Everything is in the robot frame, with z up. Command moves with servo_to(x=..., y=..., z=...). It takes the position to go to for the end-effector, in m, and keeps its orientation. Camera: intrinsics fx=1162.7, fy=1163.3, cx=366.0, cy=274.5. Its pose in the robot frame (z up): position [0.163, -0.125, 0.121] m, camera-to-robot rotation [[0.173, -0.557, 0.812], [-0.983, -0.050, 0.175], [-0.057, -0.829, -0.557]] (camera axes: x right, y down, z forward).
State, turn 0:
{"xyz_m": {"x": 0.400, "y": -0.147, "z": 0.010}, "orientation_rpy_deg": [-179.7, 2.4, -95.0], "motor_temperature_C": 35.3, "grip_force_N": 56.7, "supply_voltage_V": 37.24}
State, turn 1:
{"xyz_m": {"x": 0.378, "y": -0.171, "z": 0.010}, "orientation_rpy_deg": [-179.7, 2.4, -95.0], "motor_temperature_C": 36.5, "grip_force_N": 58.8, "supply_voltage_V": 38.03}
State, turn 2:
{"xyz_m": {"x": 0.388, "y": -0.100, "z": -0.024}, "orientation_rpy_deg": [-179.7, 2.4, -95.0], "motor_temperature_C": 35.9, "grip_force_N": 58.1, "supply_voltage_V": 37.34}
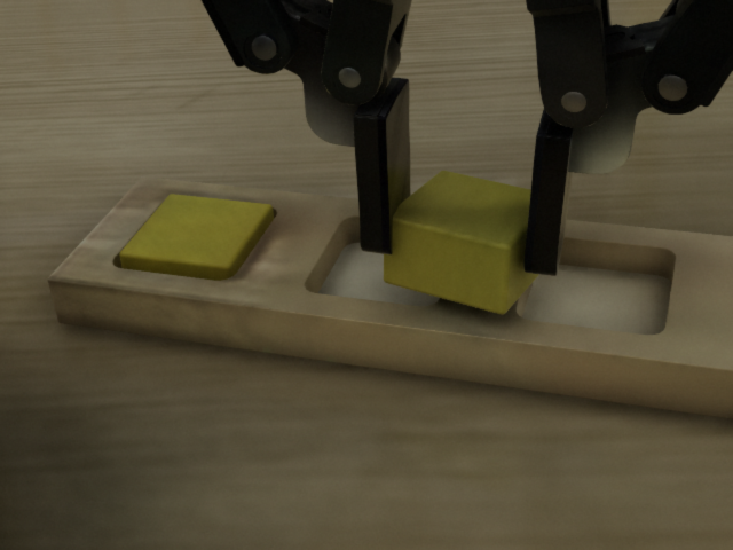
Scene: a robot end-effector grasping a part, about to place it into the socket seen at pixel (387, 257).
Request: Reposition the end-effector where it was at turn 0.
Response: servo_to(x=0.400, y=-0.147, z=0.010)

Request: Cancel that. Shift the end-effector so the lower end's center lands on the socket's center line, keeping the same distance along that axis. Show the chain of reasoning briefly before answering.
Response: Now at {"x": 0.388, "y": -0.100, "z": -0.024}
Move by {"x": 0.010, "y": 0.021, "z": 0.000}
x: 0.388 + 0.010 = 0.398
y: -0.100 + 0.021 = -0.079
z: -0.024 + 0.000 = -0.024
Answer: servo_to(x=0.398, y=-0.079, z=-0.024)
